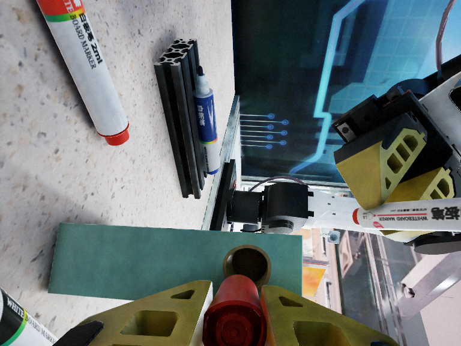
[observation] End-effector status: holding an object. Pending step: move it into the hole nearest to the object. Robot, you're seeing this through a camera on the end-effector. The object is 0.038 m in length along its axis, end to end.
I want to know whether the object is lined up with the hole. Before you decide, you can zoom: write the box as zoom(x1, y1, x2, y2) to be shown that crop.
zoom(160, 196, 310, 346)
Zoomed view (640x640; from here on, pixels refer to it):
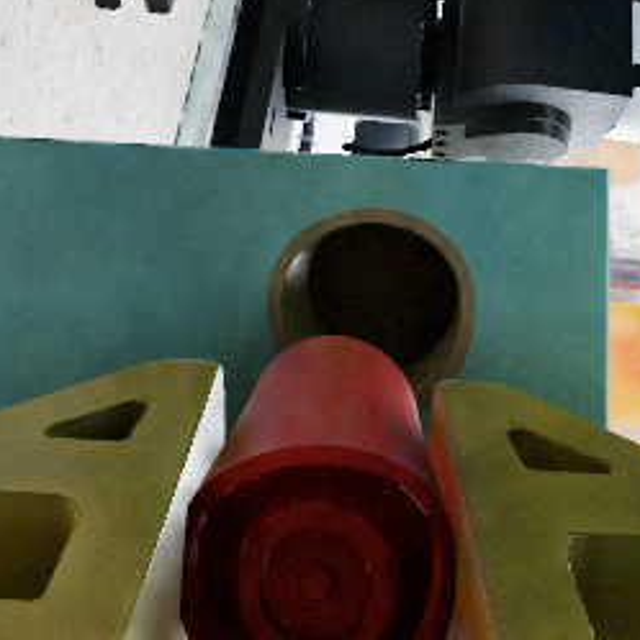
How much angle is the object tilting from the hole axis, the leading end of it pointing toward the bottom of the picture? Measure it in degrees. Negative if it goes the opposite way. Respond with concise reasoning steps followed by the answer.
Leading end at (333, 422)
30 mm back along its center line: (320, 544)
If it were straight, that would be at (291, 515)
The difference has a component of 28.6 px toward the bottom of the picture
At about 16.23 px/mm, that's 28.6 / 16.23 = 1.8 mm
Its tail end leans asin(1.8 / 30) = 3° that way, so its leading end points toward the top of the picture
So: -3
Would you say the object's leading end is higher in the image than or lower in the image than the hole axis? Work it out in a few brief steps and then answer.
Leading end at (333, 422), hole at (370, 312)
Gap along the axis ≈ 5.1 mm
Pushed straight in, it lands at (338, 411)
Its miss has a component of 99.2 px toward the bottom of the picture
Scale that way ≈ 11.07 px/mm
Offset = 99.2 / 11.07 = 9.0 mm
So: lower
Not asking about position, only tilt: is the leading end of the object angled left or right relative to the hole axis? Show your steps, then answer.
Leading end at (333, 422)
30 mm back along its center line: (320, 544)
If it were straight, that would be at (291, 515)
The difference has a component of 28.7 px right
At about 14.95 px/mm, that's 28.7 / 14.95 = 1.9 mm
Its tail end leans asin(1.9 / 30) = 4° that way, so its leading end points left
So: left
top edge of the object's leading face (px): (332, 334)
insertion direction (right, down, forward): [0.12, 0.20, 0.97]
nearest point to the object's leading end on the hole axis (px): (367, 319)
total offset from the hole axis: 9.5 mm
